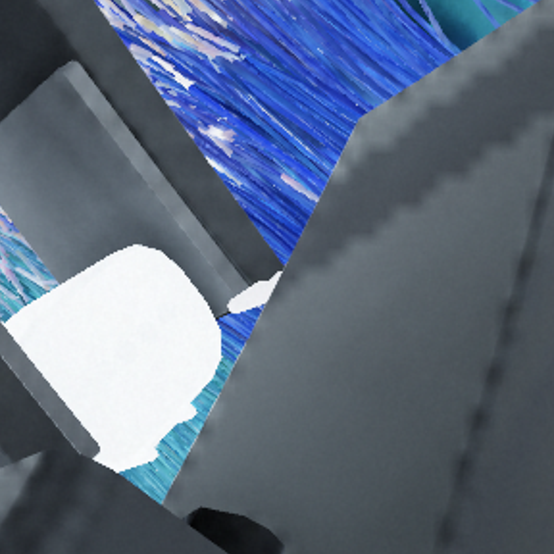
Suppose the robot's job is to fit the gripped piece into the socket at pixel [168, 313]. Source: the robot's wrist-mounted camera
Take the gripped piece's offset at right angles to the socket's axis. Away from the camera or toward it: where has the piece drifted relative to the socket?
Toward it

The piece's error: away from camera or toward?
Toward the camera.

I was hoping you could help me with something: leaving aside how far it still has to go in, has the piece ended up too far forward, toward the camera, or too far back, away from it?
forward

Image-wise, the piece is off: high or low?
Low
